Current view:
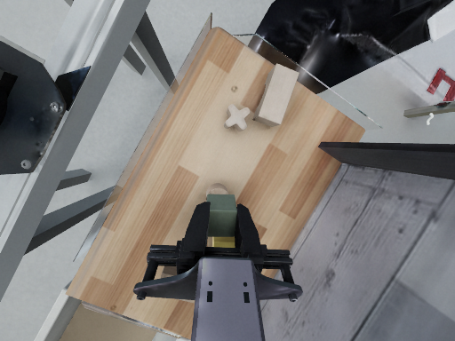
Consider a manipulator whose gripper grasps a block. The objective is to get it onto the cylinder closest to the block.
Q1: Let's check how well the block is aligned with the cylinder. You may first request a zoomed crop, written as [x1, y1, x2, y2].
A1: [160, 130, 260, 230]
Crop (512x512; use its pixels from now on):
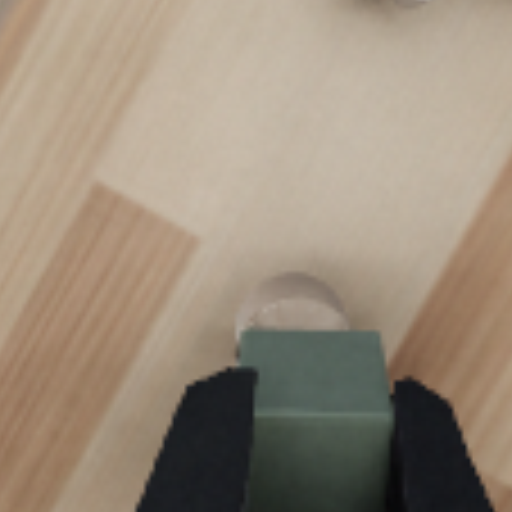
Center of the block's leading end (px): (308, 390)
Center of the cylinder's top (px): (297, 359)
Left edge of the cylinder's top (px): (235, 372)
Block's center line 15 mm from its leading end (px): (309, 438)
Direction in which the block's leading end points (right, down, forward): [-0.05, -0.40, 0.92]

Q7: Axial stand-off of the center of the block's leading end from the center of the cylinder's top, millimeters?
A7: Hard to tell from this far: roughly 19 to 42 mm. A closer look would help.
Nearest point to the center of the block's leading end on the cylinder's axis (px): (306, 406)
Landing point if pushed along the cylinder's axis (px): (299, 345)

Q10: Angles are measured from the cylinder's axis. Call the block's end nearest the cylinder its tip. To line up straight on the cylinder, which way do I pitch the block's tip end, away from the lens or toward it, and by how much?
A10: Away from the lens, 15°

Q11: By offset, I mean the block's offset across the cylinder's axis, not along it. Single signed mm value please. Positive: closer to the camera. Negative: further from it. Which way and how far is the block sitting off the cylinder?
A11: 3.1

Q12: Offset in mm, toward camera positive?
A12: 3.1 mm

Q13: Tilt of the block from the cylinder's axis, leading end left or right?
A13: Right
